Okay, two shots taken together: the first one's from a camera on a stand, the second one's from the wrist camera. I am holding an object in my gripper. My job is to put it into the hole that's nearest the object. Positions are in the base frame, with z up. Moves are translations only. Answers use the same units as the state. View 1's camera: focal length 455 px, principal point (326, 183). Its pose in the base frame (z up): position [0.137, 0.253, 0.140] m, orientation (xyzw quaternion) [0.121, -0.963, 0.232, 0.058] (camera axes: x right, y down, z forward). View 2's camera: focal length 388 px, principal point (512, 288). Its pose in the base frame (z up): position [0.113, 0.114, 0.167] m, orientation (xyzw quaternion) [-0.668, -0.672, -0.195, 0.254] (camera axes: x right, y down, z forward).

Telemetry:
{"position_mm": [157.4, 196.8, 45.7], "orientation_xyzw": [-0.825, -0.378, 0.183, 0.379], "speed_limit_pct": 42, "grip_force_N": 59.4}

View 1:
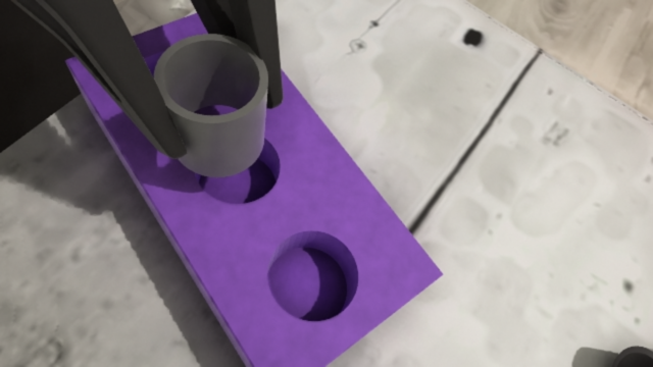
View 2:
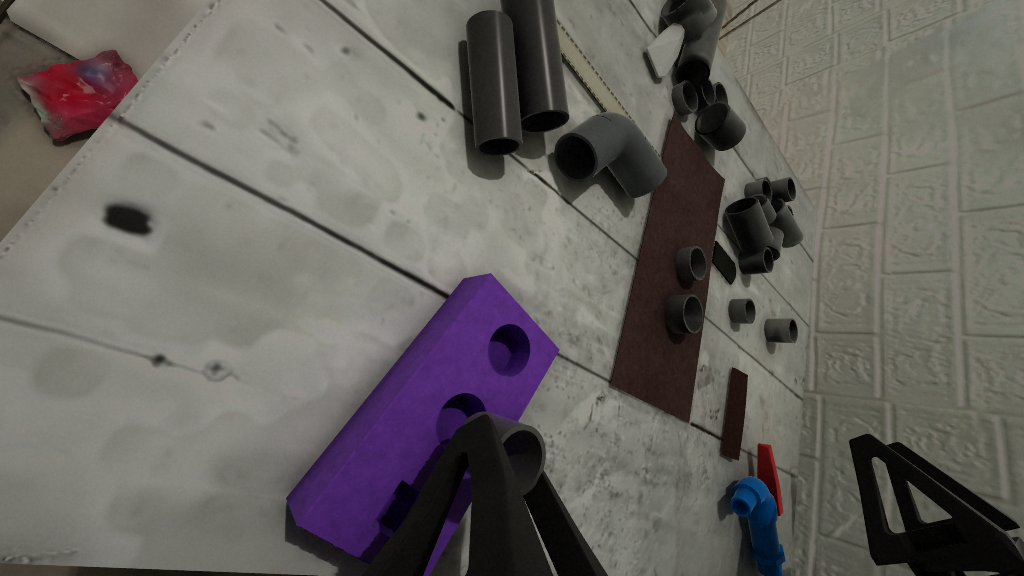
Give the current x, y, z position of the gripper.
[157.4, 196.8, 45.7]
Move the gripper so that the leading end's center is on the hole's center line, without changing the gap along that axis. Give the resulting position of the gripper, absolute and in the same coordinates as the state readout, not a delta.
[152.6, 196.5, 45.7]
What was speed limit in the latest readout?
42%
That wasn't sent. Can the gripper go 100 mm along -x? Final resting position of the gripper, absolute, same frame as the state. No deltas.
[57.4, 196.8, 45.7]
